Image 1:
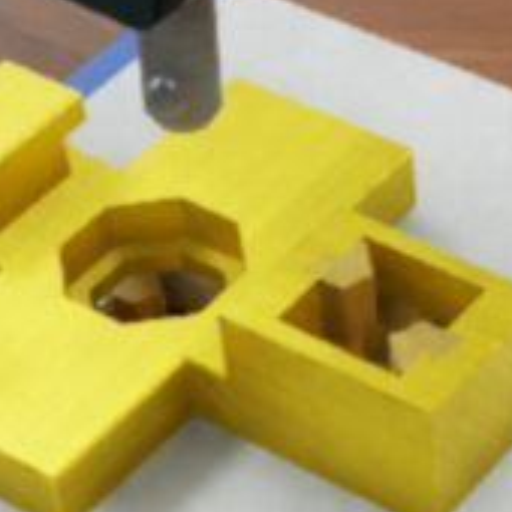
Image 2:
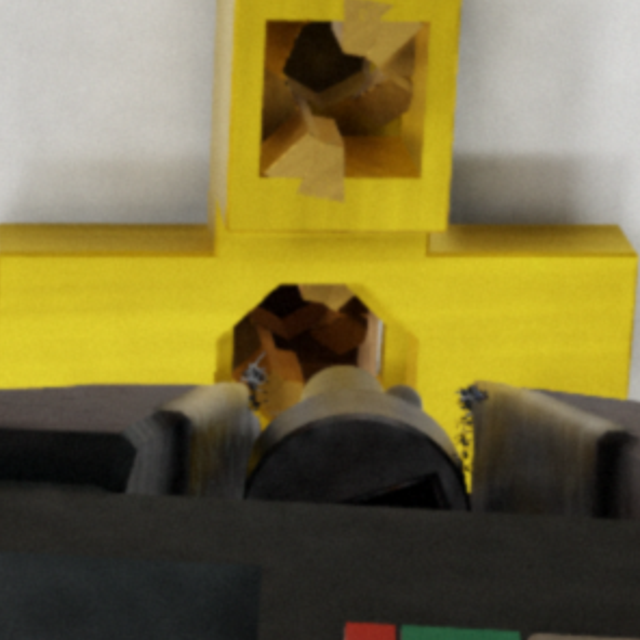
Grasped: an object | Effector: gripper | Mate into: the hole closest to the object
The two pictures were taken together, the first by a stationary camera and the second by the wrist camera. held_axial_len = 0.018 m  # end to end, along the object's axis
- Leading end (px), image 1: (184, 121)
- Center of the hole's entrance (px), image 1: (152, 259)
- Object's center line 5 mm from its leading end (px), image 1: (179, 61)
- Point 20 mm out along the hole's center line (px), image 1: (115, 51)
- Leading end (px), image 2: (342, 396)
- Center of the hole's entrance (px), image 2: (316, 379)
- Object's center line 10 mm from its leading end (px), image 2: (349, 462)
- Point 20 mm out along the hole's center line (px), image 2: (354, 500)
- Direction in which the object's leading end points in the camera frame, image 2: [-0.02, -0.25, 0.97]
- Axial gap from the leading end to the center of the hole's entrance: 15.7 mm
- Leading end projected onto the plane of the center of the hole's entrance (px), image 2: (313, 308)
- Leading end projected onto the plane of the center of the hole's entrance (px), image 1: (208, 280)

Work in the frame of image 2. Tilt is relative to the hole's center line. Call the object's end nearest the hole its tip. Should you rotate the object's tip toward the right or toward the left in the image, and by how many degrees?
Toward the left, 5°

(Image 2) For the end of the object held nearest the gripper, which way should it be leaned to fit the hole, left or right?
right

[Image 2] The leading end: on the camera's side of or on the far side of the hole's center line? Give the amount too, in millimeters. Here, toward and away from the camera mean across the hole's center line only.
5.5 mm to the camera's side

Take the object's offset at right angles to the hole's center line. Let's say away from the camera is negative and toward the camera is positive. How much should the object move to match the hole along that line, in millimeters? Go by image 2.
-5.5 mm

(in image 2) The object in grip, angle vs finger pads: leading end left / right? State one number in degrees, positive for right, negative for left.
-3

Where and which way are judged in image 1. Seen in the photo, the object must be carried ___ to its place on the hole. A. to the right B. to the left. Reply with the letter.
B

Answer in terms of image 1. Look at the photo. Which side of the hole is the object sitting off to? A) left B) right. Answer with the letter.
B

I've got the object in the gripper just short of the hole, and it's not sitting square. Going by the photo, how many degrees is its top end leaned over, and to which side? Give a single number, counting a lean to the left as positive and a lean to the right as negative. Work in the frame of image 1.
-3°
